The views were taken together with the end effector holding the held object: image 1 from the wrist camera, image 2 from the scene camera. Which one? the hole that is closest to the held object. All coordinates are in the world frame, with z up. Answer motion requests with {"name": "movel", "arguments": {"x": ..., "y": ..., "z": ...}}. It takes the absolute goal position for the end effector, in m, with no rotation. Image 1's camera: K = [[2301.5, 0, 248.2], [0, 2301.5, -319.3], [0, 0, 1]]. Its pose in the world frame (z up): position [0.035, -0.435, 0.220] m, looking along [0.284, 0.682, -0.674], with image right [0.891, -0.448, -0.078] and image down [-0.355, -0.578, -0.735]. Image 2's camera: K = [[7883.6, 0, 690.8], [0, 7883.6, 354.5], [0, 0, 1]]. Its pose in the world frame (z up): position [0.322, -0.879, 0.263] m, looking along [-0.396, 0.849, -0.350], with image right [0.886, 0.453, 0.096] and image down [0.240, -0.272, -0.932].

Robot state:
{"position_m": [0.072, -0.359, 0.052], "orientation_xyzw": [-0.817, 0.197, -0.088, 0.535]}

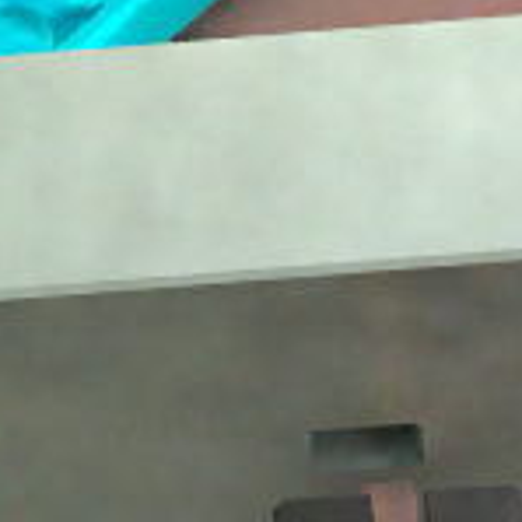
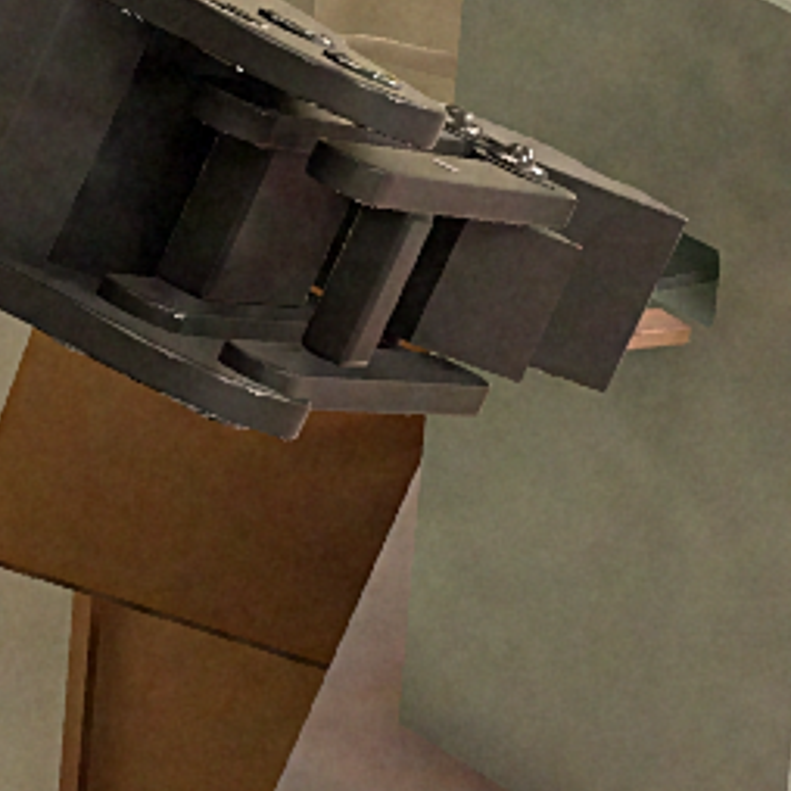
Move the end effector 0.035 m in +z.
{"name": "movel", "arguments": {"x": 0.072, "y": -0.359, "z": 0.087}}
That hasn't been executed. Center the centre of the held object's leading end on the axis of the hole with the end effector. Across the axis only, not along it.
{"name": "movel", "arguments": {"x": 0.071, "y": -0.358, "z": 0.056}}
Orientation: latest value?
[-0.817, 0.197, -0.088, 0.535]
